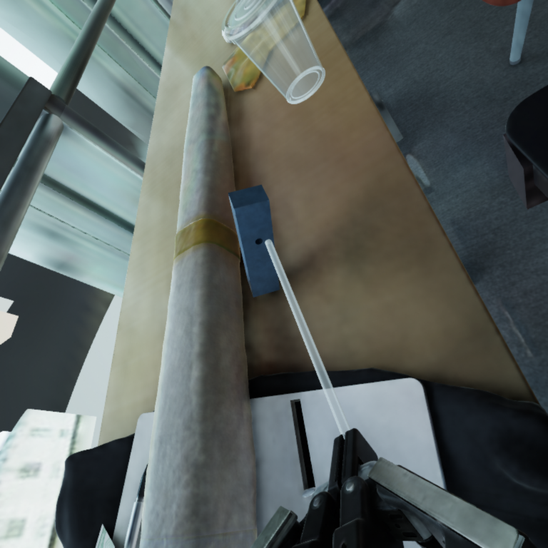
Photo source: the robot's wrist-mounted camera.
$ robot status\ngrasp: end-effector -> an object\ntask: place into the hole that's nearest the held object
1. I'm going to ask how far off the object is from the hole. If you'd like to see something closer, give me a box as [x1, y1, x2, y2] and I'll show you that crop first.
[230, 180, 330, 280]
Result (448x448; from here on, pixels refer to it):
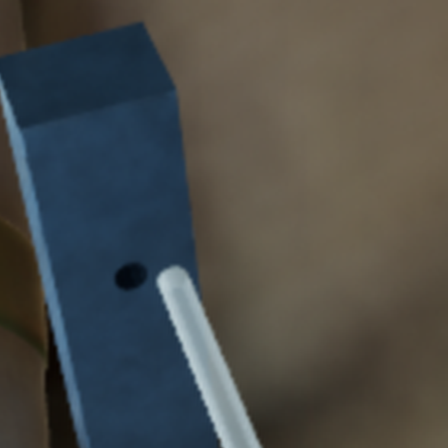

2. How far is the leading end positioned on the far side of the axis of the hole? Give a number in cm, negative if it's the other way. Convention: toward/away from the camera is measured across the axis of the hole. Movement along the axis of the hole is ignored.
0.37

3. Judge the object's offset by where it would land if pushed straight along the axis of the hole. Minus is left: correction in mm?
-7.3 mm

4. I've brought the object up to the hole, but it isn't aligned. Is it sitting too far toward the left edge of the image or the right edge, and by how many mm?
The right edge, 7.3 mm

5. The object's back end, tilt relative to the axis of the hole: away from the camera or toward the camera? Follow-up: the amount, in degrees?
away, 1°
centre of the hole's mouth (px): (131, 276)
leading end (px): (172, 278)
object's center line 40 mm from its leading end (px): (233, 426)
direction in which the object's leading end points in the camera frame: [-0.28, -0.71, 0.65]
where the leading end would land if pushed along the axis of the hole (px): (171, 274)
